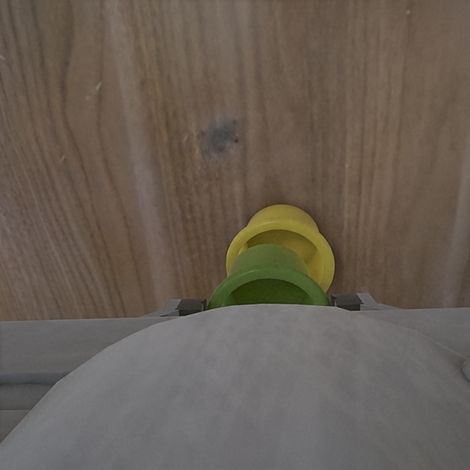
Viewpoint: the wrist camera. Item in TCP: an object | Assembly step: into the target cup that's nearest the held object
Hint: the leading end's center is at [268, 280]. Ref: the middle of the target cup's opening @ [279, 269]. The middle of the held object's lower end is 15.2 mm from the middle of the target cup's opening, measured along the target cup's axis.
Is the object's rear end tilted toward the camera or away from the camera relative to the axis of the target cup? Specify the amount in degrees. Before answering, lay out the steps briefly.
Leading end at [268, 280]
10 mm back along its center line: [268, 291]
If it were straight, that would be at [267, 292]
The difference has a component of 1.1 px toward the camera
At about 1.85 px/mm, that's 1.1 / 1.85 = 0.6 mm
Its rear end leans asin(0.6 / 10) = 3° that way, so its leading end points away from the camera
Answer: 3° toward

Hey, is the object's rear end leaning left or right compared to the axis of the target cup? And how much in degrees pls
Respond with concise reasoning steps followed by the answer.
Leading end at [268, 280]
10 mm back along its center line: [268, 291]
If it were straight, that would be at [267, 292]
The difference has a component of 1.4 px right
At about 2.2 px/mm, that's 1.4 / 2.2 = 0.6 mm
Its rear end leans asin(0.6 / 10) = 3° that way, so its leading end points left
Answer: 3° right

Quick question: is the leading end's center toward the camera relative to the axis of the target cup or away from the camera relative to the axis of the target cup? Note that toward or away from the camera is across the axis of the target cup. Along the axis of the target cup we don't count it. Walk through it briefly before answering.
Leading end at [268, 280], target cup at [279, 269]
Gap along the axis ≈ 15.2 mm
Pushed straight in, it lands at [270, 265]
Its miss has a component of 3.3 px toward the camera
Scale that way ≈ 1.71 px/mm
Offset = 3.3 / 1.71 = 1.9 mm
Answer: Toward

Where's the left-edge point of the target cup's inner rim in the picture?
[235, 264]

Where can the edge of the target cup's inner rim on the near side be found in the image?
[283, 229]

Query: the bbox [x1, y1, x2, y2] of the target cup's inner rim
[236, 229, 323, 305]

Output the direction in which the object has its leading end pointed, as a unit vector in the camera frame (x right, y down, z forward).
[0.06, -0.38, 0.92]
